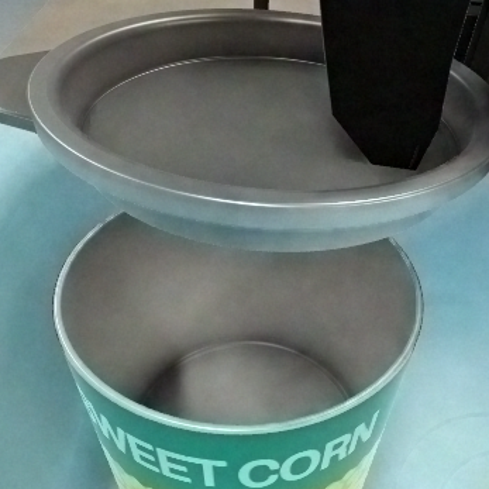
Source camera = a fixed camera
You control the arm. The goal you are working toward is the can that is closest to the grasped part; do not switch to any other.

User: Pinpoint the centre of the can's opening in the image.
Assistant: (247, 274)
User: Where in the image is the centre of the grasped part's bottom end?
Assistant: (276, 137)
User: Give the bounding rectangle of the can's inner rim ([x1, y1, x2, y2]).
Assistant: [61, 182, 416, 424]
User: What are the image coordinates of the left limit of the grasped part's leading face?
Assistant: (85, 126)
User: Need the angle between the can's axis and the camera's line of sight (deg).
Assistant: 48
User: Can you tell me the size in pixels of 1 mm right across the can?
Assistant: 6.0
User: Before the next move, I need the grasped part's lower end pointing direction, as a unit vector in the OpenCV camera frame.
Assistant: [-0.09, 0.70, 0.71]
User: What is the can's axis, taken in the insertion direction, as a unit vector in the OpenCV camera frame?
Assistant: [-0.10, 0.71, 0.70]
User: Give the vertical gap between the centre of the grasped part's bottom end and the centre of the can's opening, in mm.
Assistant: 21.2
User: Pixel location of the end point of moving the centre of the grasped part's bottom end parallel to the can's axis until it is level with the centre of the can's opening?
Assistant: (271, 248)
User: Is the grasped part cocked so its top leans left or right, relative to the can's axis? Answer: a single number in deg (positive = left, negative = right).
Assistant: 1
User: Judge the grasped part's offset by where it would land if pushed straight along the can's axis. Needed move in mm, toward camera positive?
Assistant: 7.1 mm
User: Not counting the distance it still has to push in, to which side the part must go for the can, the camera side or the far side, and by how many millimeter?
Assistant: To the camera side, 7.1 mm.
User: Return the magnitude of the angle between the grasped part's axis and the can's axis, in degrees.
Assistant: 1
